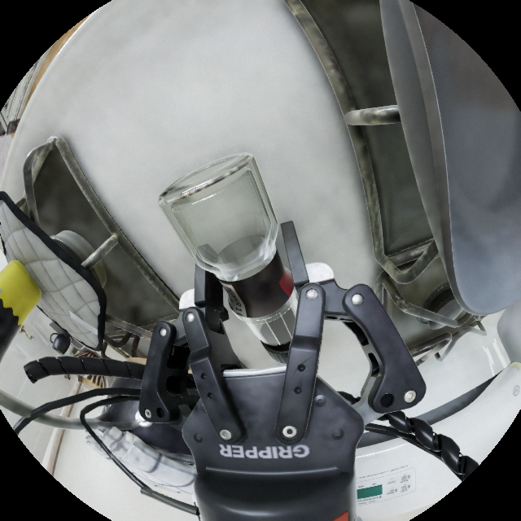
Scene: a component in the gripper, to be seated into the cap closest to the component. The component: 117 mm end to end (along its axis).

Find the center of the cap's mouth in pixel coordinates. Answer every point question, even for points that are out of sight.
(284, 329)
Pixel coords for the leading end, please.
(278, 324)
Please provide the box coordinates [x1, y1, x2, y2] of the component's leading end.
[255, 304, 302, 345]
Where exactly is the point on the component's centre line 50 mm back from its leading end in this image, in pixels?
(255, 279)
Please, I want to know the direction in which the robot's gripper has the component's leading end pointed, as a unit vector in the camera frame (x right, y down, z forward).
[0.33, 0.73, 0.60]
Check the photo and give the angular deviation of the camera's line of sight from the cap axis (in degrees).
36°
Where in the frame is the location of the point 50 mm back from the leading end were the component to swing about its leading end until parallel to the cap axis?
(254, 276)
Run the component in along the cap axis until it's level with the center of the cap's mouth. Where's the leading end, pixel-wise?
(282, 332)
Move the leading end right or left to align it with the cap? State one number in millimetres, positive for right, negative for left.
+2
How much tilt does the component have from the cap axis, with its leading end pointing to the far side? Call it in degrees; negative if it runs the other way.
+3
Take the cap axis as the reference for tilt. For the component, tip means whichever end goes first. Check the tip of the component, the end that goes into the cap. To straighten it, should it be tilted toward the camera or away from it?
Toward the camera
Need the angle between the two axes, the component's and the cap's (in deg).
3°
